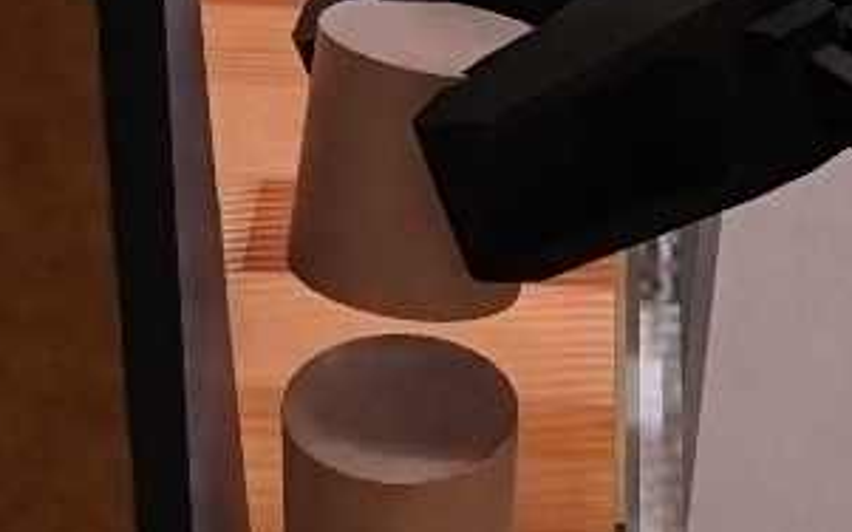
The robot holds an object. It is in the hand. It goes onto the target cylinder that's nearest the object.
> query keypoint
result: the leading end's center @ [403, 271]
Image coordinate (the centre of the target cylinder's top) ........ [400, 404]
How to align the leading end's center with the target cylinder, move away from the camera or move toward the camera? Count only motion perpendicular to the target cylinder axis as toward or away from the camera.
Toward
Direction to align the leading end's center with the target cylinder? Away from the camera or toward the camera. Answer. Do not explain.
Toward
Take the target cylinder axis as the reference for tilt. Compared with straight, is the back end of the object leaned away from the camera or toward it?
Away from the camera
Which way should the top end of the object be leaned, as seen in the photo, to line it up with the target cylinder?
Left
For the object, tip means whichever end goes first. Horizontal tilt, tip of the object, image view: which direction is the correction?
Right
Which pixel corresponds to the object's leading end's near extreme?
[406, 320]
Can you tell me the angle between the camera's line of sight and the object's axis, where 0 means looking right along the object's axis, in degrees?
67°
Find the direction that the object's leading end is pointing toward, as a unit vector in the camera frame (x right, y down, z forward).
[-0.14, 0.90, 0.41]
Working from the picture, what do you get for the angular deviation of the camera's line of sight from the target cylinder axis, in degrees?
51°
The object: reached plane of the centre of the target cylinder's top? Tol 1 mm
No
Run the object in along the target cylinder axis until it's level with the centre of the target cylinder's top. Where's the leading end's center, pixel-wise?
[401, 376]
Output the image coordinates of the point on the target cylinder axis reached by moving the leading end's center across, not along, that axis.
[401, 299]
